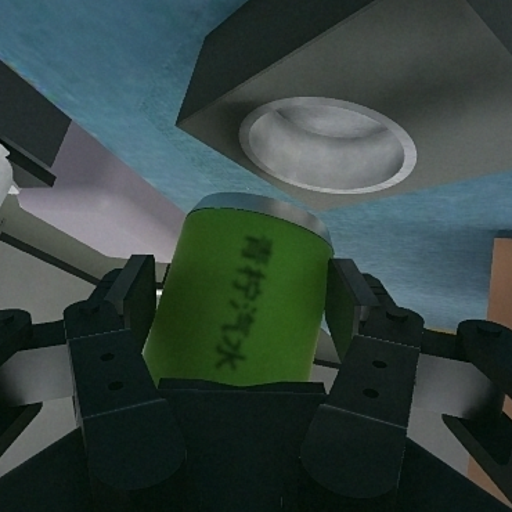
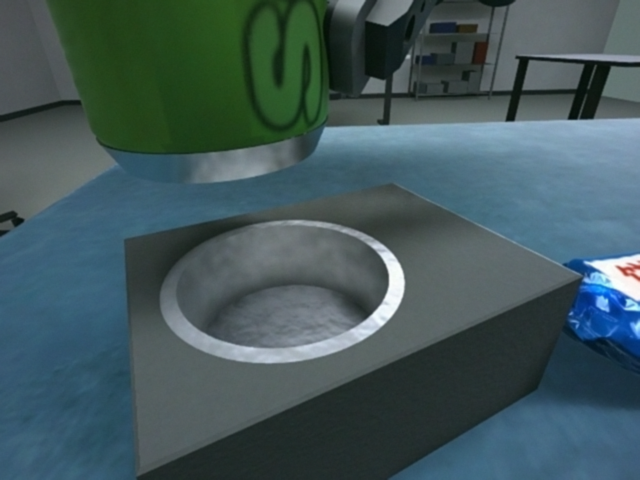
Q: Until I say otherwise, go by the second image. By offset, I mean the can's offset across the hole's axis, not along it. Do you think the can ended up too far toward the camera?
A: No
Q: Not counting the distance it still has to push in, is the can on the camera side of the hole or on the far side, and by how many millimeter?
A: On the far side, 10 mm.
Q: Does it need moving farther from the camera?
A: No.
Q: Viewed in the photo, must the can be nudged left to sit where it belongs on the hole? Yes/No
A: No
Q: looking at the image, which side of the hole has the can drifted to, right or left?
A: left
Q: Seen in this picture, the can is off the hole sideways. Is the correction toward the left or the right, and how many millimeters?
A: Toward the right, 13 mm
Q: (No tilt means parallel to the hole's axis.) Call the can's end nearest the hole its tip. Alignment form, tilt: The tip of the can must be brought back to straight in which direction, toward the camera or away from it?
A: The tip must be brought back 2° toward the camera.
